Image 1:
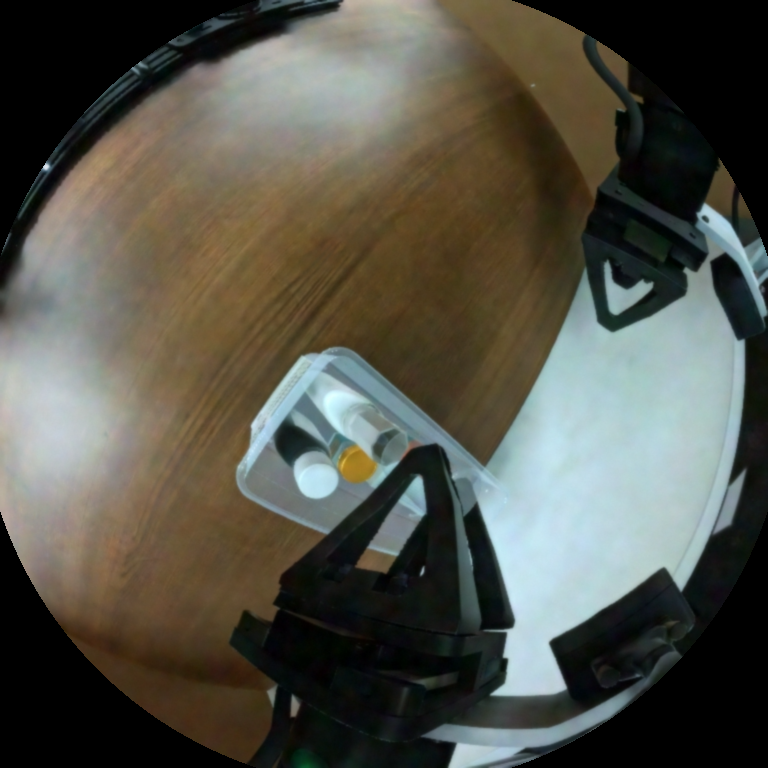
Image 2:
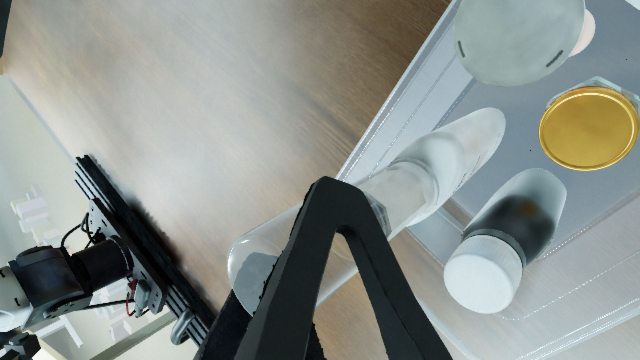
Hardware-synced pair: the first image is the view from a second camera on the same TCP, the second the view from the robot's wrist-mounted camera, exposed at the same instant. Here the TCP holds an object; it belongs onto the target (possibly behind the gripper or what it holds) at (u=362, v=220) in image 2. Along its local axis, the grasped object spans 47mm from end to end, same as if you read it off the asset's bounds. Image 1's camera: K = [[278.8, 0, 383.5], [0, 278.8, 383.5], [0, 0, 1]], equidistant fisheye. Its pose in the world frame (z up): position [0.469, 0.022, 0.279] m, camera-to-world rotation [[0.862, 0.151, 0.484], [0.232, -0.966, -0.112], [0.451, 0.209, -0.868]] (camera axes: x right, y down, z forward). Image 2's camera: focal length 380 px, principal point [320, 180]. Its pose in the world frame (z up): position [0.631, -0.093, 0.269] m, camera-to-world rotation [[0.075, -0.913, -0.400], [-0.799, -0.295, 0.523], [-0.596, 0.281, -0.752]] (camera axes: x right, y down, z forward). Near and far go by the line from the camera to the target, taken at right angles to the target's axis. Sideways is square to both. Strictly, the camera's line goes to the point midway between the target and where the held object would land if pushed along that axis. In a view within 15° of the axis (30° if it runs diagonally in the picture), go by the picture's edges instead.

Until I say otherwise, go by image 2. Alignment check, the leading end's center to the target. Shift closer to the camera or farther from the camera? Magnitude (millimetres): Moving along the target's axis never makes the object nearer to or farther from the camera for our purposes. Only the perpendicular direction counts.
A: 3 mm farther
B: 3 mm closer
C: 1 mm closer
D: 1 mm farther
A

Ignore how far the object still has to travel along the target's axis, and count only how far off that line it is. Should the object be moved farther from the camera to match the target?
Yes

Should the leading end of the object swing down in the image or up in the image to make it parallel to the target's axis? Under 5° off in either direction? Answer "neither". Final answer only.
neither
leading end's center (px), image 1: [406, 455]
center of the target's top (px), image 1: [390, 446]
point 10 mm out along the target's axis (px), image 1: [398, 453]
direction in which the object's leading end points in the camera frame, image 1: [-0.44, -0.22, 0.87]
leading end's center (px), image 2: [347, 223]
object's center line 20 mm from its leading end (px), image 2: [315, 245]
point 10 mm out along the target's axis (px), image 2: [349, 230]
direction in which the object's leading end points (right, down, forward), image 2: [0.58, -0.29, 0.76]
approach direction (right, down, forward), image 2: [0.60, -0.28, 0.75]
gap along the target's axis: 12 mm
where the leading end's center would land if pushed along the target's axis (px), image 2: [363, 212]
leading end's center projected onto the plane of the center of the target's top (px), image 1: [395, 447]
